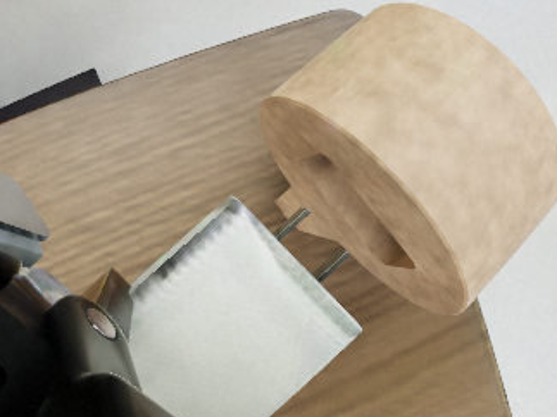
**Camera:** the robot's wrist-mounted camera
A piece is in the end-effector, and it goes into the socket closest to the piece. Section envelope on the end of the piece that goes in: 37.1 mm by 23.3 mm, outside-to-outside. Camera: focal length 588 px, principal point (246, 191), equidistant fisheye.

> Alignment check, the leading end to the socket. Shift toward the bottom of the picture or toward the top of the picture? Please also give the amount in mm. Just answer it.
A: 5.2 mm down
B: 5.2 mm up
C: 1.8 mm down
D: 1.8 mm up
C
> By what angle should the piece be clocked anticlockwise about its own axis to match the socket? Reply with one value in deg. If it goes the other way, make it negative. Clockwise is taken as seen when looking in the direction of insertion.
-1
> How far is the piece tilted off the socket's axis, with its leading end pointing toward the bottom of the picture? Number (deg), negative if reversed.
0
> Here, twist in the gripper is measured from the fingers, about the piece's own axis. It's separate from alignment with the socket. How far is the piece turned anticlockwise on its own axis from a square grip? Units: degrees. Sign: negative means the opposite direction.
7
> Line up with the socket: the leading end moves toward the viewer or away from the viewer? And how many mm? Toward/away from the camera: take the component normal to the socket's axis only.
25.4 mm away
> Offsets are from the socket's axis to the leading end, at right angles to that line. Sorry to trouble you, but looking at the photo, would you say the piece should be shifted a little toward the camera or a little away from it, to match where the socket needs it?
away
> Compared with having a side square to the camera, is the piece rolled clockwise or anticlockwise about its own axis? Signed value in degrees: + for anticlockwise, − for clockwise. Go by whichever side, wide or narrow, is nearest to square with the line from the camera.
-12
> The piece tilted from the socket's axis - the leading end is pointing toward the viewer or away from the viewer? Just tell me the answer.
Toward
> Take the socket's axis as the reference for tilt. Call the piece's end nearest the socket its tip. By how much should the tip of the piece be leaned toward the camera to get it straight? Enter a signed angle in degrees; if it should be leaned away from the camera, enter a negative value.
-6°
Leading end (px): (326, 230)
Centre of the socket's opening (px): (355, 213)
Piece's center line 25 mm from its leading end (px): (237, 312)
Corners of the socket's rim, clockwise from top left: (296, 161), (323, 151), (420, 270), (381, 264)
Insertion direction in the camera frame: [0.74, -0.65, 0.17]
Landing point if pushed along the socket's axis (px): (374, 184)
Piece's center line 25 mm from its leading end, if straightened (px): (237, 312)
